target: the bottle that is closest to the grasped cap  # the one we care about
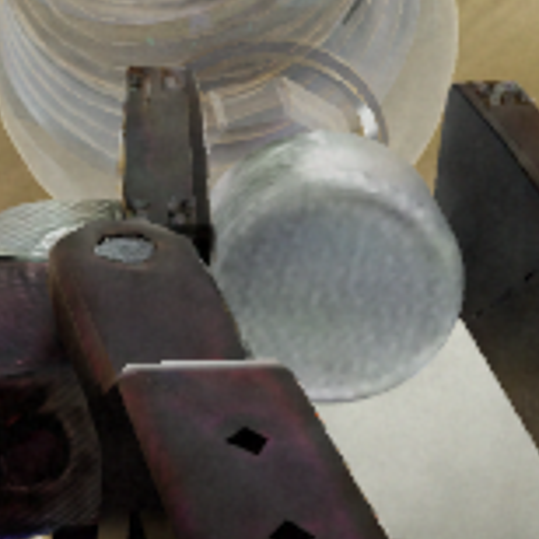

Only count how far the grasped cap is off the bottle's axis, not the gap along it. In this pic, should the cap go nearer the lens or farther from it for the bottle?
Nearer
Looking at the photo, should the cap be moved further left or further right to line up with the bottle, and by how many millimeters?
Further left, 3.2 mm
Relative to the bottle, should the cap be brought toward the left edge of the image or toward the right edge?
It should be brought toward the left edge.
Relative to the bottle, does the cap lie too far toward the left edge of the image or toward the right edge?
It lies too far toward the right edge.
